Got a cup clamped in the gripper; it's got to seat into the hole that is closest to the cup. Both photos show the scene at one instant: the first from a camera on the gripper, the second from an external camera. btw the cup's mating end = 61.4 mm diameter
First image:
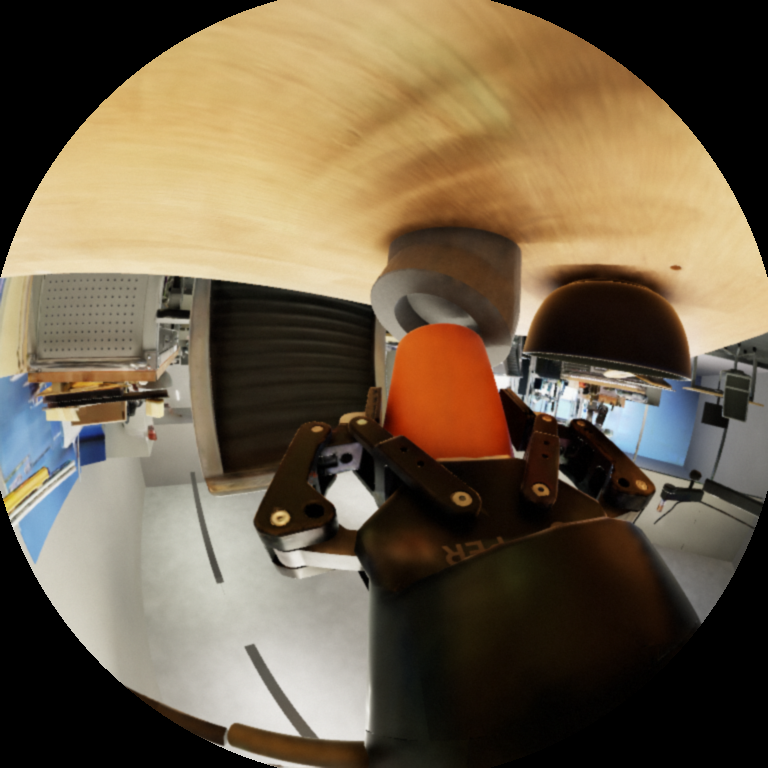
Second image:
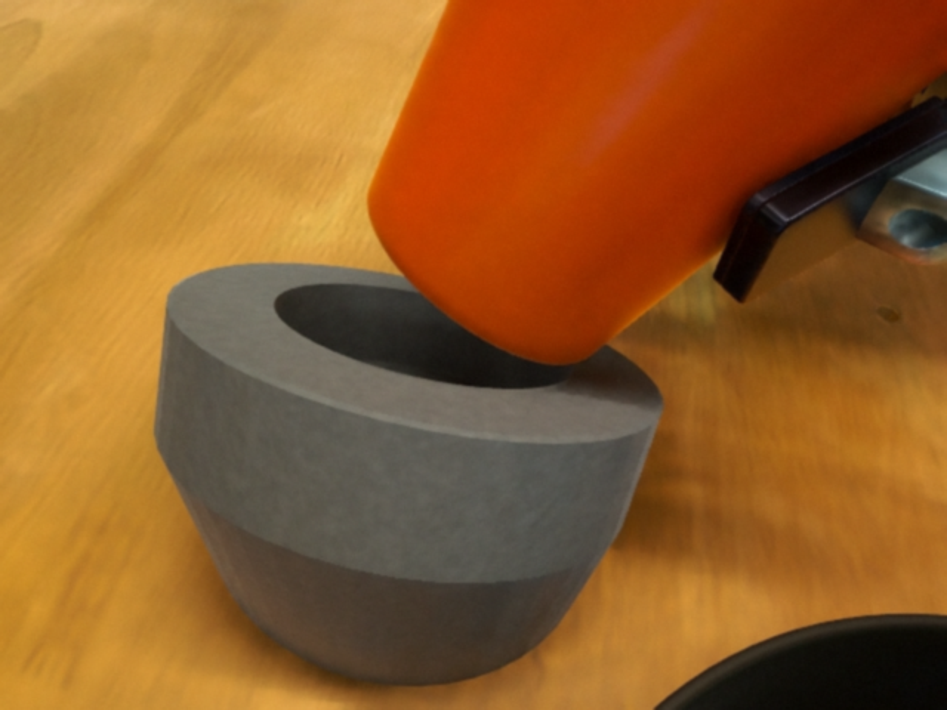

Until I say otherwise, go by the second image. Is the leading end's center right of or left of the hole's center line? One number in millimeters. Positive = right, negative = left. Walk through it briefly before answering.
Leading end at [478, 275], hole at [428, 328]
Gap along the axis ≈ 14.4 mm
Pushed straight in, it lands at [463, 339]
Its miss has a component of 36.2 px right
Scale that way ≈ 4.58 px/mm
Offset = 36.2 / 4.58 = 7.9 mm
So: 7.9
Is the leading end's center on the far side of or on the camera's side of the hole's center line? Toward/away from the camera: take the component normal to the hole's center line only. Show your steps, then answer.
The second image: leading end at [478, 275], hole at [428, 328]
The first image: leading end at [440, 346], hole at [436, 327]
Let g be the gap along the axis, d the offset away from the second image's camera, and s the offset to the right in the second image
s ≈ 7.9 mm
In the second image it looks 13.1 mm out along the axis: 0.96 g + 0.26 d - 0.01 s = 13.1
In the first image it looks 7.4 mm across the axis (right is positive): -0.74 d + 0.67 s = 7.4
Solving: g = 14.5 mm, d = -2.8 mm
So: Camera's side
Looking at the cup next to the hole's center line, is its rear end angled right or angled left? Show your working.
Leading end at [478, 275]
50 mm back along its center line: [640, 63]
If it were straight, that would be at [540, 19]
The difference has a component of 101.4 px right
At about 5.48 px/mm, that's 101.4 / 5.48 = 18.5 mm
Its rear end leans asin(18.5 / 50) = 22° that way, so its leading end points left
So: Right
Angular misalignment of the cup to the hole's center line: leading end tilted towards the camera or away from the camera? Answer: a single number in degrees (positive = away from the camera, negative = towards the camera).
14
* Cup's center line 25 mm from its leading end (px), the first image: [442, 381]
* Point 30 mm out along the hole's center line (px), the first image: [419, 363]
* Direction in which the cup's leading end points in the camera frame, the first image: [0.04, -0.91, 0.41]
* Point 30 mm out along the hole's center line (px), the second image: [459, 191]
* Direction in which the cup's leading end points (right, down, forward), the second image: [-0.56, 0.69, 0.45]
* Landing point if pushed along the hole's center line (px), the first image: [448, 329]
